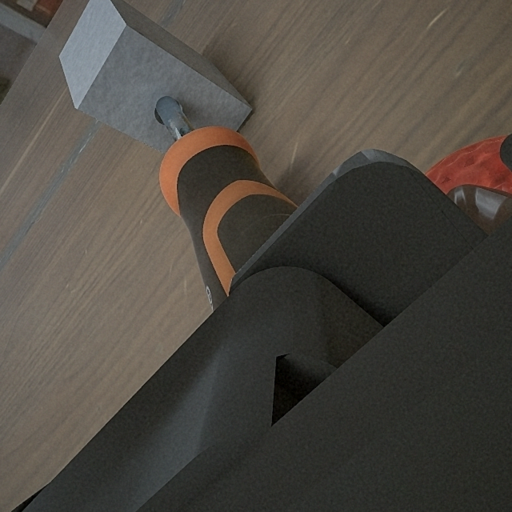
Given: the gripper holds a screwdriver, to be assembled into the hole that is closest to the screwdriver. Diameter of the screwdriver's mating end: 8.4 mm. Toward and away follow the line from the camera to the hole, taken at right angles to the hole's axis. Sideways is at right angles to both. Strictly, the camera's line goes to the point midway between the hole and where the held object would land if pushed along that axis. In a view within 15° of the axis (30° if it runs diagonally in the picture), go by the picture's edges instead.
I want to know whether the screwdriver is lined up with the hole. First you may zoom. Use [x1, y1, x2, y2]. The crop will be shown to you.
[130, 70, 230, 170]
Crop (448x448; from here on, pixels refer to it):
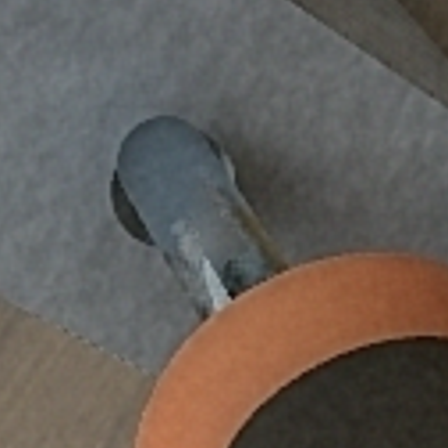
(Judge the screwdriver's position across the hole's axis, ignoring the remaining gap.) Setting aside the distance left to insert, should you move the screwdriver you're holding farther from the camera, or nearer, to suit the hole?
Farther
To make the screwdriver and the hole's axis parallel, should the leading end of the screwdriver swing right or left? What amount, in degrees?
0.3 degrees right
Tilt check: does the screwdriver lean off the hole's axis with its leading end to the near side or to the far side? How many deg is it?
1.6 degrees to the near side
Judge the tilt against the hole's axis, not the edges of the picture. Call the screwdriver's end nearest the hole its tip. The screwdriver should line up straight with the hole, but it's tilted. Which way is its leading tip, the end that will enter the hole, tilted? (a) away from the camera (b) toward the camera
b
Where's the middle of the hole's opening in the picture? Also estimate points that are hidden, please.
(173, 188)
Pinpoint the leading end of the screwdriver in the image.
(162, 160)
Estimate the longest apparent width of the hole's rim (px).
127
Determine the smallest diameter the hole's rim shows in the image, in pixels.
118
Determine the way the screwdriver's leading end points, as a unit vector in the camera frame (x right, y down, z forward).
[-0.39, -0.63, 0.68]
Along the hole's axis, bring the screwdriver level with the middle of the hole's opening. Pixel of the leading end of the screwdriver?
(158, 154)
